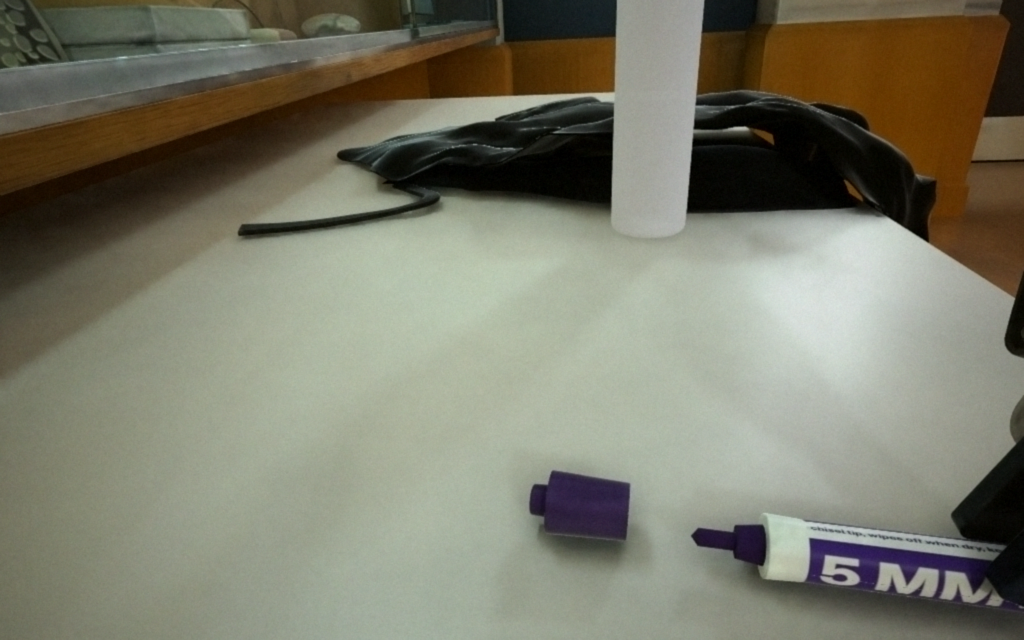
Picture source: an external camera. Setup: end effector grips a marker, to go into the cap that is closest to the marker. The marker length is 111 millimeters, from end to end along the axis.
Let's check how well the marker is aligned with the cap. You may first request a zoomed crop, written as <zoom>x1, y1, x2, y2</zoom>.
<zoom>580, 390, 830, 640</zoom>
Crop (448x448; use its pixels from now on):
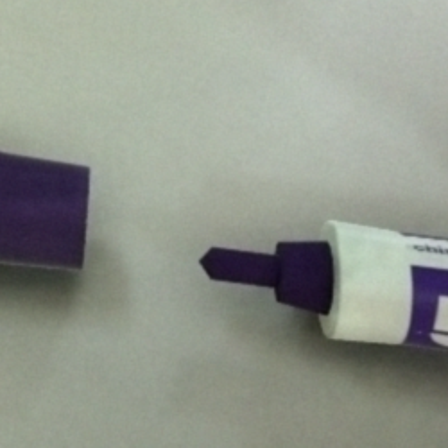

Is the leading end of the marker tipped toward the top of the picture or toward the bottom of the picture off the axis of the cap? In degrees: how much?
0°

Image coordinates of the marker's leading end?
(197, 261)

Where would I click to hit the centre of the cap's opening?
(87, 218)

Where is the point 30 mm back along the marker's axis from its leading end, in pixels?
(403, 287)

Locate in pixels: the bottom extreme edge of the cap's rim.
(84, 254)

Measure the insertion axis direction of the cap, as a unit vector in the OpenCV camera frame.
[-0.98, -0.07, 0.21]

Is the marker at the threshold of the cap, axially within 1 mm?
No

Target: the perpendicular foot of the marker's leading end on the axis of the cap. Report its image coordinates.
(196, 232)

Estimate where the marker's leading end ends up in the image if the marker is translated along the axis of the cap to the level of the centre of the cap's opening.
(85, 245)
